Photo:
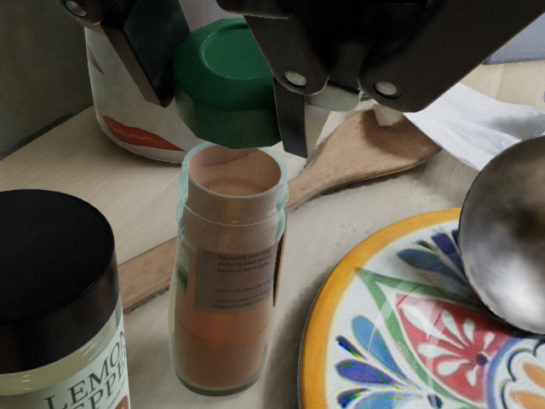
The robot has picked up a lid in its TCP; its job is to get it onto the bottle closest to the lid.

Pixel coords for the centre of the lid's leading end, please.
x=245, y=98

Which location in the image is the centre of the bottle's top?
x=235, y=166

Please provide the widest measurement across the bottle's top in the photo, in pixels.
107 px

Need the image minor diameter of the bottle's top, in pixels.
61 px

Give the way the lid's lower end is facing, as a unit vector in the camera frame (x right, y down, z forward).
[-0.01, 0.59, 0.80]

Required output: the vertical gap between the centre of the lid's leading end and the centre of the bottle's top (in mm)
26.5 mm

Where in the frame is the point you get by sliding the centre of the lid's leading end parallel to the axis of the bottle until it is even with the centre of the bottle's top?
x=238, y=171

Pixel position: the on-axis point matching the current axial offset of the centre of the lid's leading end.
x=241, y=94

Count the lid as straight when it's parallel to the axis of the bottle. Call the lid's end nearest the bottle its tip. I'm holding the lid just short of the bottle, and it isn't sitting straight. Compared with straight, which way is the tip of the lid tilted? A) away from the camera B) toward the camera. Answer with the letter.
A

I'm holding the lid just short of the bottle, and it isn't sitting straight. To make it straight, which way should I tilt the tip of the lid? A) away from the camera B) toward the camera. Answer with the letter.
B

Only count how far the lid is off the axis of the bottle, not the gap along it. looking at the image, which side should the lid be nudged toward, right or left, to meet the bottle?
left

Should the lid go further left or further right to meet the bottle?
left

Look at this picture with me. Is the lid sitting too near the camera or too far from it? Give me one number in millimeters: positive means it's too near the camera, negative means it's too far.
+2.6 mm

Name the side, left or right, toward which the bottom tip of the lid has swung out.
right

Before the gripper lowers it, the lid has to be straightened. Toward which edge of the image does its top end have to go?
Right

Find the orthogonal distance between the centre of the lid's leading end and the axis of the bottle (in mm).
2.8 mm
